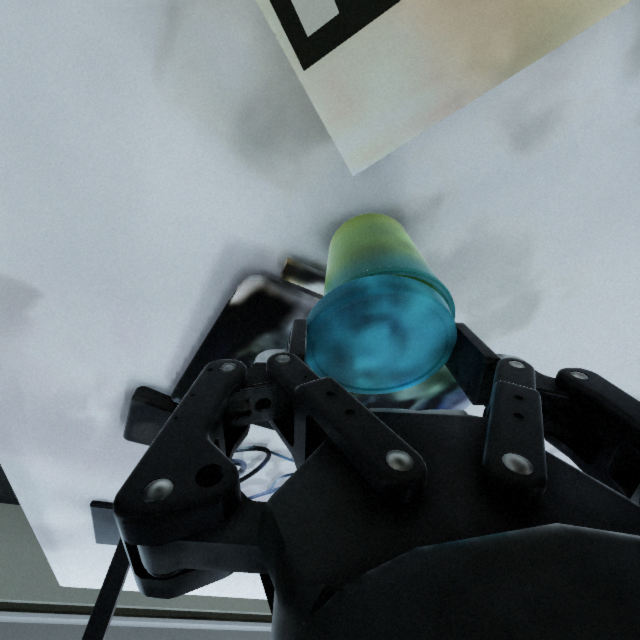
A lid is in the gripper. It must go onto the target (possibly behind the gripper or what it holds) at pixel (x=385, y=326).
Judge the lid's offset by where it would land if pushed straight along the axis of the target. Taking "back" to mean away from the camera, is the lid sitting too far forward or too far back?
too far back
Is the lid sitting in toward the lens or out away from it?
out
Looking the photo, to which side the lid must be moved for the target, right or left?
Right
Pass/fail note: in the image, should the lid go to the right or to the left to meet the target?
To the right
